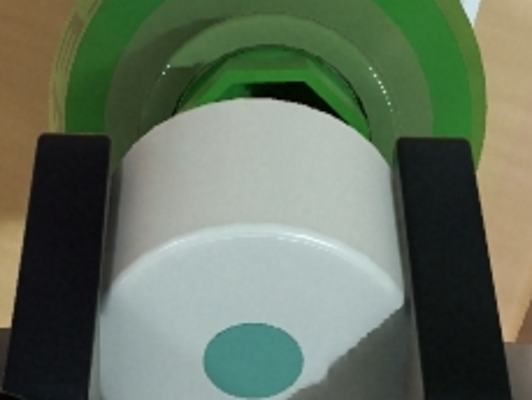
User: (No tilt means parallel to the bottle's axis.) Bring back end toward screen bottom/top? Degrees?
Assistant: Toward screen top, 27°

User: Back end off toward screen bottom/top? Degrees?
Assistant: Toward screen bottom, 27°

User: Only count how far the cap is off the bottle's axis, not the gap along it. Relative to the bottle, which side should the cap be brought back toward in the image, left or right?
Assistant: Right

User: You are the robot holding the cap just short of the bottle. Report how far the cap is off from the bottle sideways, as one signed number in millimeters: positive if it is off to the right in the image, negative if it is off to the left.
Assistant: -2.0 mm
